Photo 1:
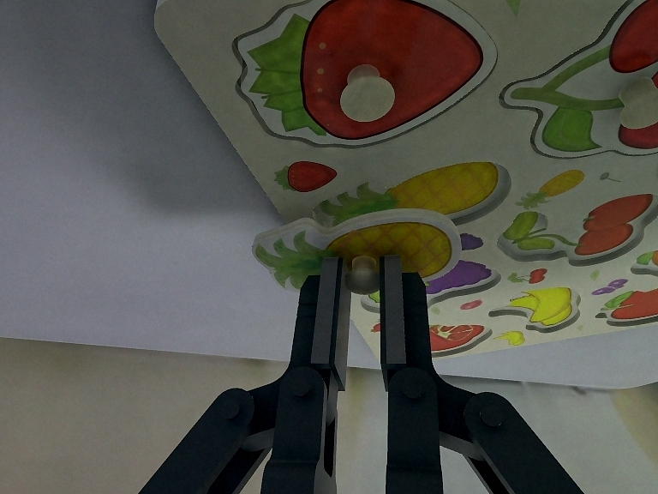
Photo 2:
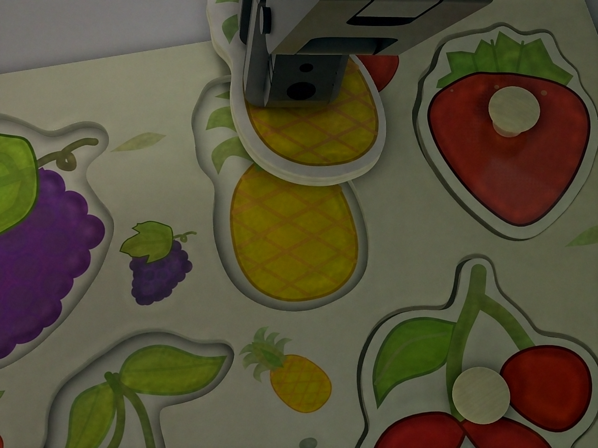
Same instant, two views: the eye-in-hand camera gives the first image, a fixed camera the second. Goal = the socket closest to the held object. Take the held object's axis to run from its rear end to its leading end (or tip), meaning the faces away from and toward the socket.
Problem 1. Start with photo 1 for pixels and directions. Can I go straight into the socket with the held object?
Not yet. Tilt the held object's rear end 7° to the right and 8° away from the viewer, pivoting on its leading end. Shift the held object 21 mm to the right and 7 mm away from the viewer. Then slide it straight in.
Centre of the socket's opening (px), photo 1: (411, 208)
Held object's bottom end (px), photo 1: (356, 249)
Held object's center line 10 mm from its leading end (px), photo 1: (355, 274)
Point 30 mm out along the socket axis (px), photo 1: (427, 281)
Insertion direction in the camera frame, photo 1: [-0.07, -0.85, 0.52]
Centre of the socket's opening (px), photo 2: (279, 182)
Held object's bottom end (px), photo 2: (298, 72)
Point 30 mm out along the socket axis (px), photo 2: (281, 125)
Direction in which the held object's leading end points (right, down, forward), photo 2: [-0.16, 0.52, 0.84]
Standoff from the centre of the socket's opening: 18 mm
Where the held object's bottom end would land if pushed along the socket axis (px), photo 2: (296, 108)
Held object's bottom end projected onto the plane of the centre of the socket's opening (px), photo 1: (351, 207)
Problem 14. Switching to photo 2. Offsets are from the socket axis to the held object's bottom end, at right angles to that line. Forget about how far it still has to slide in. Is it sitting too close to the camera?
No
